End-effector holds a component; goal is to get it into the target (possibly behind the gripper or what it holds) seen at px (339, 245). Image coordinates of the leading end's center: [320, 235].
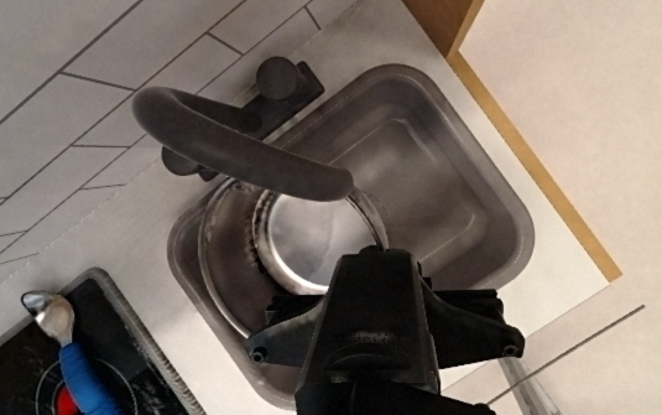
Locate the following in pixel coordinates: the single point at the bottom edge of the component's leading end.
[325, 290]
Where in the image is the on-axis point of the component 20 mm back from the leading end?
[308, 248]
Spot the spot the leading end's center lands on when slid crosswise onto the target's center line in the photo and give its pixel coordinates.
[336, 249]
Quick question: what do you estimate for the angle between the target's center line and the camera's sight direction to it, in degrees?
20
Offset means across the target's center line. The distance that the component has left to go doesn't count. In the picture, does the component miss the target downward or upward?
It misses upward in the picture.
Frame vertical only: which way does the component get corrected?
Toward the bottom
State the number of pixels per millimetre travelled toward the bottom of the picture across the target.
1.4
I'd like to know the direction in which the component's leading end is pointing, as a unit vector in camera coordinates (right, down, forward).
[0.24, -0.21, 0.95]
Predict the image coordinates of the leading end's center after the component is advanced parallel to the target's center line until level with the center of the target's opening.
[324, 231]
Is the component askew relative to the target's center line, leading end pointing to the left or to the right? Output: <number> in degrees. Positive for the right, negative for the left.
9
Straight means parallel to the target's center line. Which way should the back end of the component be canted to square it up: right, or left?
It should be canted right.
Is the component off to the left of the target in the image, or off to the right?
It's off to the left.
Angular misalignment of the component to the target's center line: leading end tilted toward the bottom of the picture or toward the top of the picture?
up
